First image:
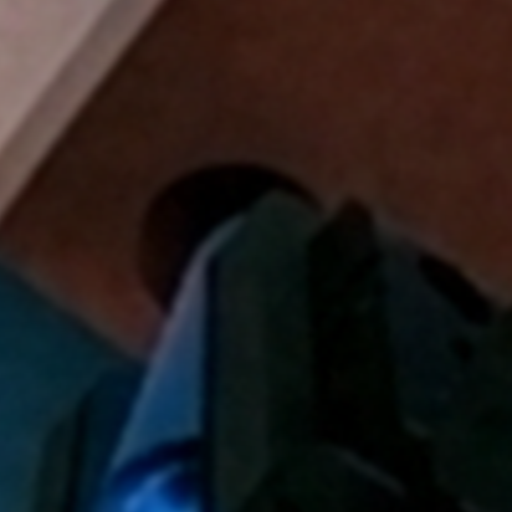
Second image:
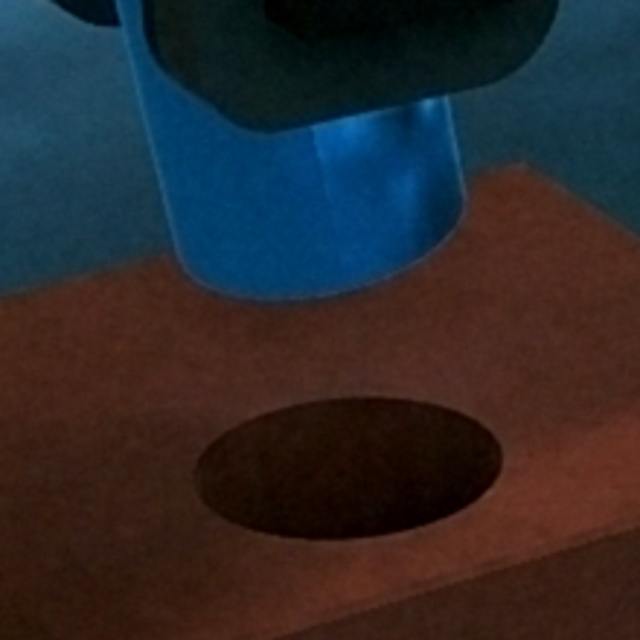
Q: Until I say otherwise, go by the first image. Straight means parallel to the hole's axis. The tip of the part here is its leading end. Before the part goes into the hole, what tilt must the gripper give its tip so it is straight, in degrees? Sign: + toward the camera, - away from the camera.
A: +4°
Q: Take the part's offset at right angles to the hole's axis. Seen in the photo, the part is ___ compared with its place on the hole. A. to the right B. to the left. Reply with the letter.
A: A
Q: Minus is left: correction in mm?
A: -4.9 mm
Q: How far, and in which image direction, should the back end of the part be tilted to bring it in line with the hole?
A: 7° to the right
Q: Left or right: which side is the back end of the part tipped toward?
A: Left
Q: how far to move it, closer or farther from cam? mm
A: farther, 3.0 mm
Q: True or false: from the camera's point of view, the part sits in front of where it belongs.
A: True
